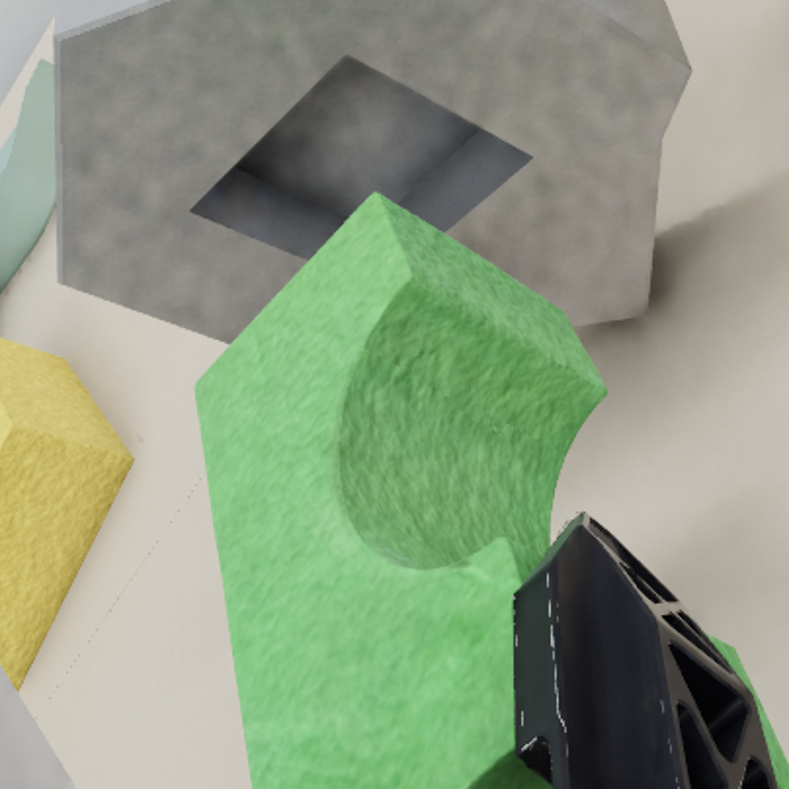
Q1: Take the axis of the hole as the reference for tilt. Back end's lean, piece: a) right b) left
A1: a
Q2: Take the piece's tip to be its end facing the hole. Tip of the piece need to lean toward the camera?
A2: Yes
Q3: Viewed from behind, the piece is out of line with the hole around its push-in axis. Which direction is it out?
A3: Clockwise
